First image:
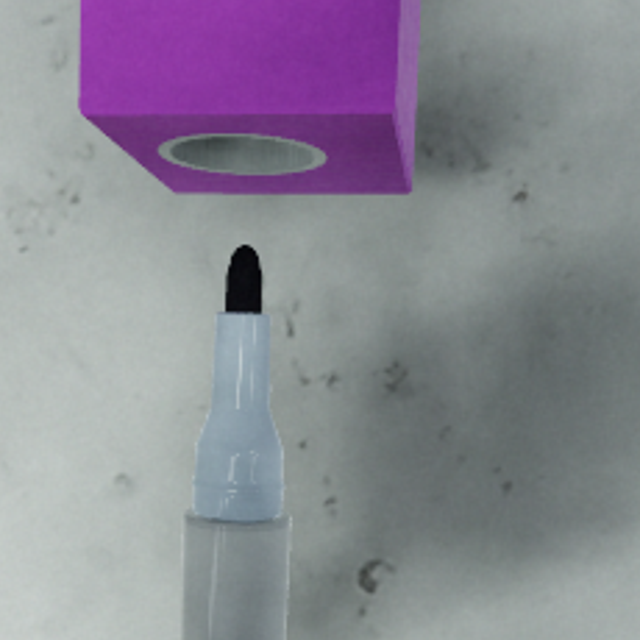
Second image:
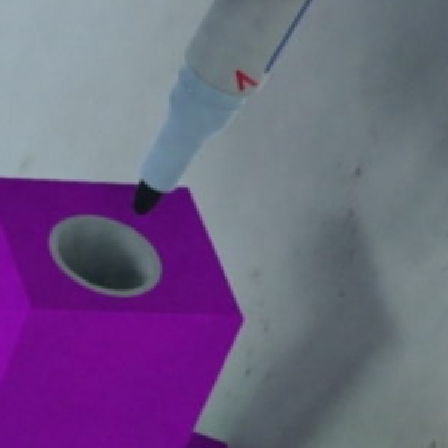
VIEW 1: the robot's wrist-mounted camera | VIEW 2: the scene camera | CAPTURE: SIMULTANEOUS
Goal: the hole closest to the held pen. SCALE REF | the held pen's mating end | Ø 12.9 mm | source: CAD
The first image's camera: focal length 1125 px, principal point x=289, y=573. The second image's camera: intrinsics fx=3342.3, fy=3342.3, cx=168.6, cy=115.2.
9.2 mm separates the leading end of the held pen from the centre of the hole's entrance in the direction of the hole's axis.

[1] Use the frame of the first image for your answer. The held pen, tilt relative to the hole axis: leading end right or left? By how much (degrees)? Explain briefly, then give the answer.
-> Leading end at x=245, y=245
30 mm back along its center line: x=237, y=504
If it were straight, that would be at x=238, y=508
The difference has a component of 0.9 px left
At about 8.43 px/mm, that's 0.9 / 8.43 = 0.1 mm
Its back end leans asin(0.1 / 30) = 0° that way
=> 0°
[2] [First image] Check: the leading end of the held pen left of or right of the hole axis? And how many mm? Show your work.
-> Leading end at x=245, y=245, hole at x=242, y=155
Gap along the axis ≈ 9.2 mm
Pushed straight in, it lands at x=247, y=160
Its miss has a component of 5.5 px right
Scale that way ≈ 8.96 px/mm
Offset = 5.5 / 8.96 = 0.6 mm
=> right, 0.6 mm
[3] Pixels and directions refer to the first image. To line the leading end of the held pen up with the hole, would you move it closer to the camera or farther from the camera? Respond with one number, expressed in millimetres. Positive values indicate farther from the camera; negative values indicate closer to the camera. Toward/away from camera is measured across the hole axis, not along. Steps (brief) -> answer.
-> The first image: leading end at x=245, y=245, hole at x=242, y=155
The second image: leading end at x=137, y=212, hole at x=105, y=255
Let g be the gap along the axis, d the offset away from the first image's camera, and s the offset to the right in the first image
s ≈ 0.6 mm
In the first image it looks 9.5 mm out along the axis: 0.97 g + 0.22 d = 9.5
In the second image it looks 2.0 mm across the axis (right is positive): 0.94 d - 0.34 s = 2.0
Solving: g = 9.3 mm, d = 2.3 mm
=> -2.3
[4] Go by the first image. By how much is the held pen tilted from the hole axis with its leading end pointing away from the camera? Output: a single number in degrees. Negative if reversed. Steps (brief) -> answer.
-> If it were straight, the held pen would be seen about 81° from end-on
It's seen about 88° from end-on
Its back end leans 88 - 81 = 7° farther from the camera, so its leading end points closer to the camera
=> -7
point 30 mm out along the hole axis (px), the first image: x=235, y=428
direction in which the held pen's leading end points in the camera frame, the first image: [0.04, -0.97, -0.24]
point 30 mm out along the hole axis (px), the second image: x=165, y=113
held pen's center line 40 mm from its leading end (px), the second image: x=248, y=25
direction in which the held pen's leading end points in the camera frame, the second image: [-0.42, 0.72, 0.55]
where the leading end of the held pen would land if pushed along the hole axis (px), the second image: x=119, y=255
